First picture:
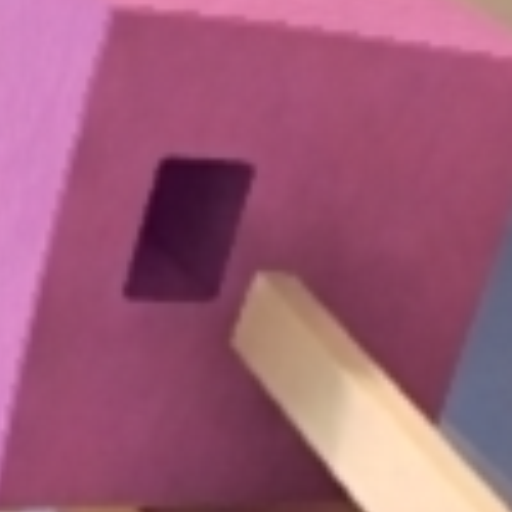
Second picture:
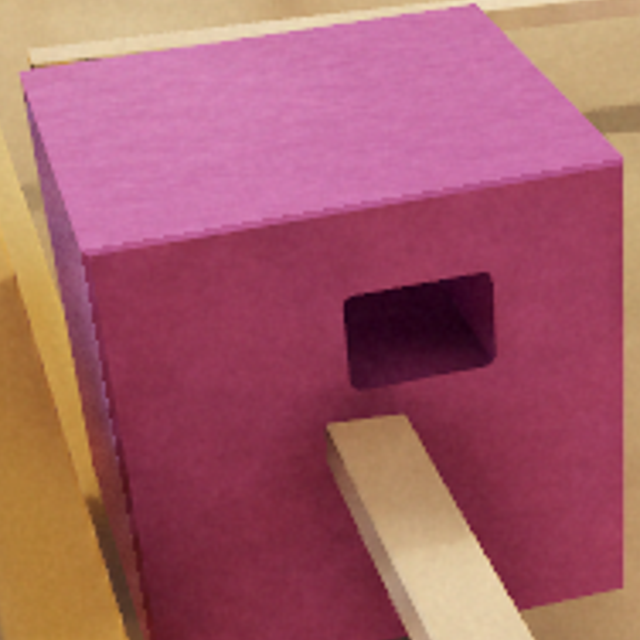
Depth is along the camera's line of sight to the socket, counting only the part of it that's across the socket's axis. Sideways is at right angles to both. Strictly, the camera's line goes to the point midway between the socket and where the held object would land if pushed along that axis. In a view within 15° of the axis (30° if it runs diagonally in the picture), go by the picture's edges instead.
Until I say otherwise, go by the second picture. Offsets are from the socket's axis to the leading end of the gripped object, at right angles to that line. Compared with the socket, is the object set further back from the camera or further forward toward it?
Further back

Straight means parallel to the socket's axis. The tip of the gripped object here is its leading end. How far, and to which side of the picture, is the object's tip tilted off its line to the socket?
2.0° to the left

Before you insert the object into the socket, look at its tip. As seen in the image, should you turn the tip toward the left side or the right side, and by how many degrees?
The right side, 2.0 degrees

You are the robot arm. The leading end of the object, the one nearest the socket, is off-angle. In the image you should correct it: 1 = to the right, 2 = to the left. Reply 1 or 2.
1

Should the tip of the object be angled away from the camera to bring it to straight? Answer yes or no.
no

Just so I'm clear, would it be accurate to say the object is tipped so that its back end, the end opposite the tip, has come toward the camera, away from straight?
Yes

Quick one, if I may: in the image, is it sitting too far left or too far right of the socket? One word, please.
left
